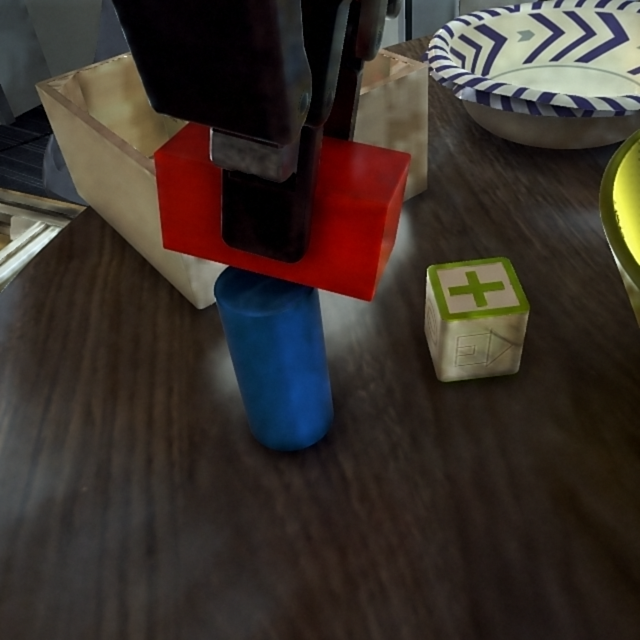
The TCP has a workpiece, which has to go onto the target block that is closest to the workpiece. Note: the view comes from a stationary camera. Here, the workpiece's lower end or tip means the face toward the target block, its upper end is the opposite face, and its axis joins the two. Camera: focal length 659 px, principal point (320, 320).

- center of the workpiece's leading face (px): (281, 247)
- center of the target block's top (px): (264, 281)
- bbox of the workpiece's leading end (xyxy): [161, 199, 394, 303]
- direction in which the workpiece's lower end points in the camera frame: [-0.09, 0.75, 0.65]
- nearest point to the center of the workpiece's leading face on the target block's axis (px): (261, 263)
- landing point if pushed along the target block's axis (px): (284, 265)

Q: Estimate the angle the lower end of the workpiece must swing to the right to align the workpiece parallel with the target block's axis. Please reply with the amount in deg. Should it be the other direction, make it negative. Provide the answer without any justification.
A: 10

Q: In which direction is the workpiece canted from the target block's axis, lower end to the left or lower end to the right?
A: left

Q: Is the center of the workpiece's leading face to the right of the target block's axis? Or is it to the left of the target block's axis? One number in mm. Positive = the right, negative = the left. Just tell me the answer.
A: 6.5

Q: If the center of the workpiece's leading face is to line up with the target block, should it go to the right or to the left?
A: left

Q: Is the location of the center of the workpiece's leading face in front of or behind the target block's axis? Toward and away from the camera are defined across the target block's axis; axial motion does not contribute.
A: behind

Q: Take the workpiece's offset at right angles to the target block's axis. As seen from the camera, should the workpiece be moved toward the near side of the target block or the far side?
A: near
